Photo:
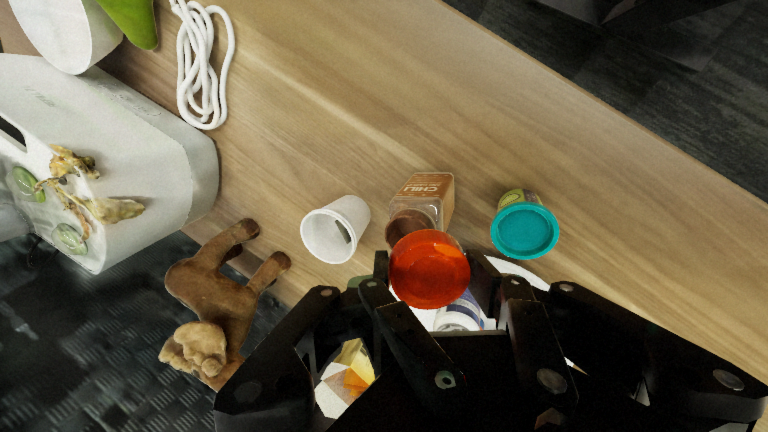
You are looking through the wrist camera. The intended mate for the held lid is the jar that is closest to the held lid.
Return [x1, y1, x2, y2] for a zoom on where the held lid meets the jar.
[340, 150, 550, 360]
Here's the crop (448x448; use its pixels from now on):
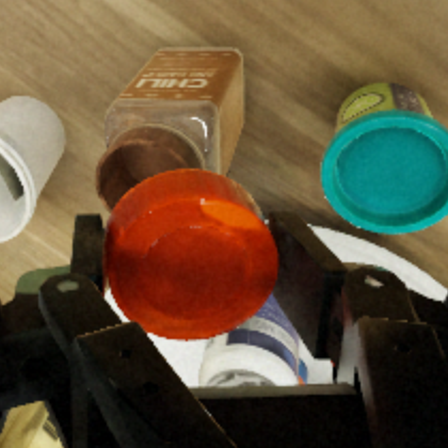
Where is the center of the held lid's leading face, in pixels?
(183,241)
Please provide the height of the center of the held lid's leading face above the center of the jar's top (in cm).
4.16 cm
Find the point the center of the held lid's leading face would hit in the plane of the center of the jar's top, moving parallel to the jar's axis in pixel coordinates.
(209,172)
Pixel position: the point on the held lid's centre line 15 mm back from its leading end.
(194,273)
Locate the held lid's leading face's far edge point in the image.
(156,306)
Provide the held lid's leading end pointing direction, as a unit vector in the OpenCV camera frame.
[-0.04, -0.38, 0.92]
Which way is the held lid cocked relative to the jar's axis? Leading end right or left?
left
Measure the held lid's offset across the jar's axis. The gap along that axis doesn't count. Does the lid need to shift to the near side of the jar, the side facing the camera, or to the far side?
far
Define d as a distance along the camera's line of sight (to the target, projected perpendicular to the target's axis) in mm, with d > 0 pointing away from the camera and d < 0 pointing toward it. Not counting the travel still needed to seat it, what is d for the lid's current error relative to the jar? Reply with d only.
-16.6
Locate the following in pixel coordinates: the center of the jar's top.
(144,187)
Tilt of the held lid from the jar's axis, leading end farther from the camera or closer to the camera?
farther
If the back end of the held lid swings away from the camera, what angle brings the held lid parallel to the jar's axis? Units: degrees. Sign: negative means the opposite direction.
11
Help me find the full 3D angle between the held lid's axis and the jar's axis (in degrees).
22°
